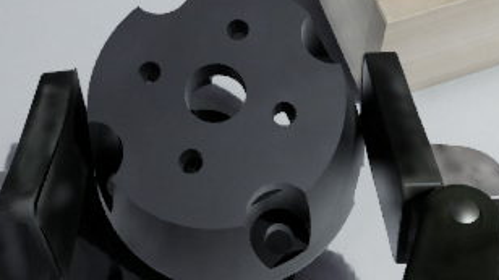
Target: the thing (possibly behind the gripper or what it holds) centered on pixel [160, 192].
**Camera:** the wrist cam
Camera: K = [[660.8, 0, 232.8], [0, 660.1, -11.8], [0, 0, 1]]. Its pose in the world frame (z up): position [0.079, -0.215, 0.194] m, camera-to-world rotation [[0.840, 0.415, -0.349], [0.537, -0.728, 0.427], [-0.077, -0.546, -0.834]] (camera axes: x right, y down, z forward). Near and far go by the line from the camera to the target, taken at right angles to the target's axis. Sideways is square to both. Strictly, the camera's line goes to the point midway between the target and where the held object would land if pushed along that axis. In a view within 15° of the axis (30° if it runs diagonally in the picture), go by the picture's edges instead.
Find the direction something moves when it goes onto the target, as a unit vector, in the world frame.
[0.00, 0.00, -1.00]
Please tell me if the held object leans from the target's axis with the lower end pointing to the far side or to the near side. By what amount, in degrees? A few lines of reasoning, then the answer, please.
Lower end at (228, 143)
30 mm back along its center line: (218, 104)
If it were straight, that would be at (215, 89)
The difference has a component of 15.0 px to the near side
At about 4.76 px/mm, that's 15.0 / 4.76 = 3.2 mm
Its upper end leans asin(3.2 / 30) = 6° that way, so its lower end points to the far side
Answer: Far side, 6°
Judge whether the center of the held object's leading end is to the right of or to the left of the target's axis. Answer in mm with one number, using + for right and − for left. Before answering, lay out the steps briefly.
Lower end at (228, 143), target at (160, 192)
Gap along the axis ≈ 20.8 mm
Pushed straight on, it lands at (234, 171)
Its miss has a component of 76.8 px right
Scale that way ≈ 3.93 px/mm
Offset = 76.8 / 3.93 = 19.5 mm
Answer: 19.5
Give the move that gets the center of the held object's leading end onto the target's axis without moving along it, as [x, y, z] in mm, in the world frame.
[-13.5, -14.5, 0.0]
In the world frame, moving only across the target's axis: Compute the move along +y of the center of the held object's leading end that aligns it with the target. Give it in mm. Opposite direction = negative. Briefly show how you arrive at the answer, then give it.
Move right ≈ -19.5 mm, along [0.56, 0.83, 0.00]
Move to the far side ≈ 3.1 mm, along [-0.83, 0.56, 0.00]
y: -19.5 × 0.83 + 3.1 × 0.56 = -14.4 mm
Answer: -14.4
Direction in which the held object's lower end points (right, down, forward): [0.05, 0.46, 0.89]
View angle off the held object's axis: 14°
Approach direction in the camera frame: [0.08, 0.55, 0.83]
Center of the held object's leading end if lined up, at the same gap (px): (145, 166)
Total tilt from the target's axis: 6°
